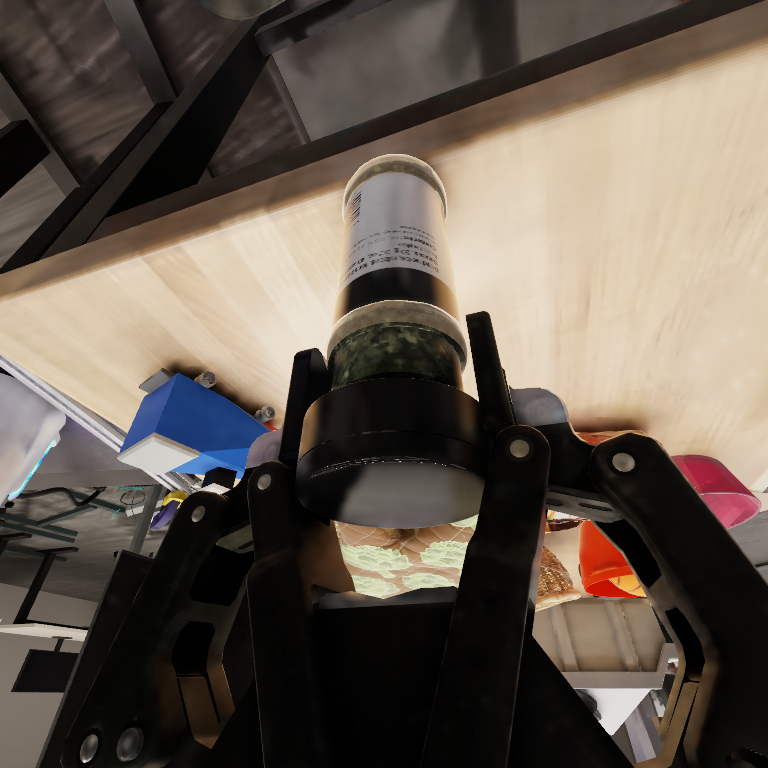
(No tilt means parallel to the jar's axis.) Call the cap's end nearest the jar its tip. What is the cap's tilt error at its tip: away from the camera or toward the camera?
The tip is off by 3° toward the camera.

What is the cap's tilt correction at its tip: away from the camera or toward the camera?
The tip needs 3° away from the camera.

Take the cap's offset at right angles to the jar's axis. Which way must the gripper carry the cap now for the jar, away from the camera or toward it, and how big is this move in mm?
Away from the camera, 8.5 mm.
